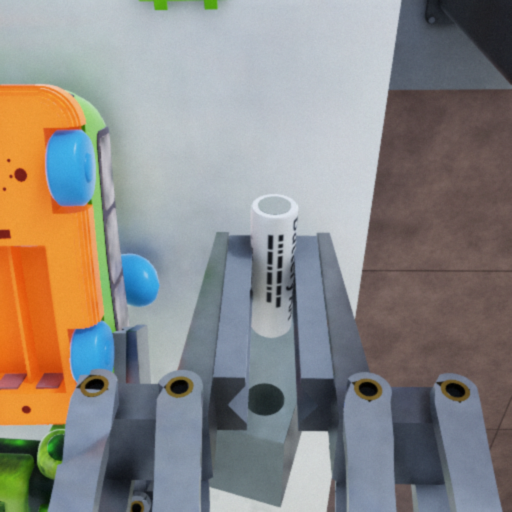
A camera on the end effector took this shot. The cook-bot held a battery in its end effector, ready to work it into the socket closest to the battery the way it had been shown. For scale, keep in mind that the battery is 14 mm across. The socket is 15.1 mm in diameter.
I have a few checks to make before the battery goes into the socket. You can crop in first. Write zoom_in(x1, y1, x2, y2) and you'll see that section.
zoom_in(120, 160, 380, 420)
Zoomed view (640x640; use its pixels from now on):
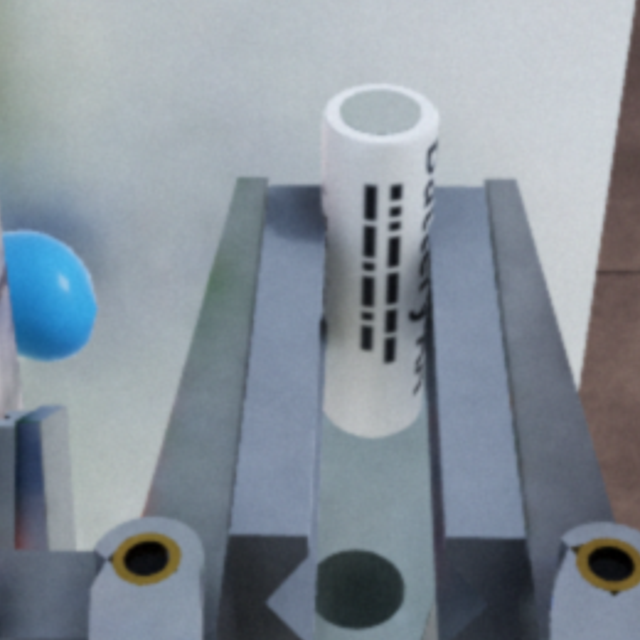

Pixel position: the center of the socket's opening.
[356, 588]

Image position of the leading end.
[371, 410]

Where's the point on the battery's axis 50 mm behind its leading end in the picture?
[380, 111]

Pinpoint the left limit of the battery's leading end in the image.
[324, 409]

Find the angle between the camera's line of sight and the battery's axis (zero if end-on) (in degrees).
45.5°

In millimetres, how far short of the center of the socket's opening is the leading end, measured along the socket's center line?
34 mm

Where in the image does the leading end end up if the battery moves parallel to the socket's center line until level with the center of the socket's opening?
[367, 564]

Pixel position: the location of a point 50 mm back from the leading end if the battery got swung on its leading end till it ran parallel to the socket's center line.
[378, 113]

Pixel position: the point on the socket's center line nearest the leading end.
[358, 434]

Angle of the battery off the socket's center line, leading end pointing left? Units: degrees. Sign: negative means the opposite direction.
0.2

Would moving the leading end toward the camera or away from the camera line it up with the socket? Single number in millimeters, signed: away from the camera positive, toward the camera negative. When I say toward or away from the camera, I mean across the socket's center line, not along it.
-5

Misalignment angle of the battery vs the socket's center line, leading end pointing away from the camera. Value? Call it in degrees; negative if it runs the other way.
-0.4
